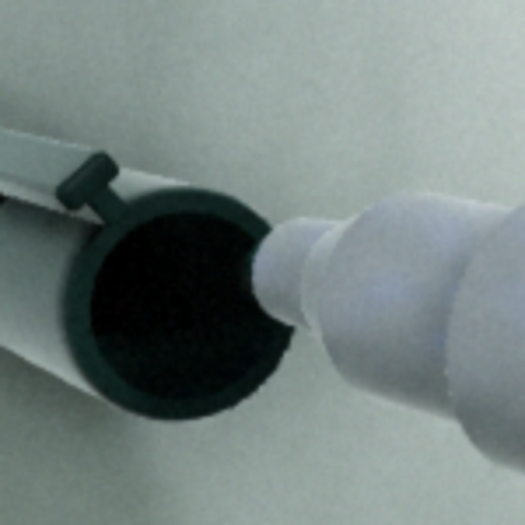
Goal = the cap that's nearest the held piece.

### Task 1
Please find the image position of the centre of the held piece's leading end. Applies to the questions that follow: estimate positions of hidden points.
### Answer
[259, 261]

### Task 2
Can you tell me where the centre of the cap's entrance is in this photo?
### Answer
[186, 305]

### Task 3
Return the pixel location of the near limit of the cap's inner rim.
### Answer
[94, 277]

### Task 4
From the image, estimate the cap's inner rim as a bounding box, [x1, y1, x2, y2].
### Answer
[90, 211, 278, 400]

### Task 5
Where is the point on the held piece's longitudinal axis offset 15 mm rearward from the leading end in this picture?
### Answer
[398, 294]

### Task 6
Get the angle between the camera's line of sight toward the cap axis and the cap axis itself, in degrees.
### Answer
19

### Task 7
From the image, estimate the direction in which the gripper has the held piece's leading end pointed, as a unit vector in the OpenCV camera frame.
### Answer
[-0.76, -0.14, 0.63]

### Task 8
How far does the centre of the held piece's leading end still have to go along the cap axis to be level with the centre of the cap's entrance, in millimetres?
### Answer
13.2 mm

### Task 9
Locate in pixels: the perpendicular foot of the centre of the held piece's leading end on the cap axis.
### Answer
[247, 327]

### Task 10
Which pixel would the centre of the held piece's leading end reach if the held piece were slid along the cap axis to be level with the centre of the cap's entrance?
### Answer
[197, 243]

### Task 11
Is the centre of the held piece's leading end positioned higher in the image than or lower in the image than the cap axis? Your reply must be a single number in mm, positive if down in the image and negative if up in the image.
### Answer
-4.6

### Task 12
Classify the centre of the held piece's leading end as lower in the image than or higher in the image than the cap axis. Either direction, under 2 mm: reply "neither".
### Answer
Higher

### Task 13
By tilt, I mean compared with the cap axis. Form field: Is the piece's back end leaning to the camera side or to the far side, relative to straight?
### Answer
The back end leans 16° to the far side.
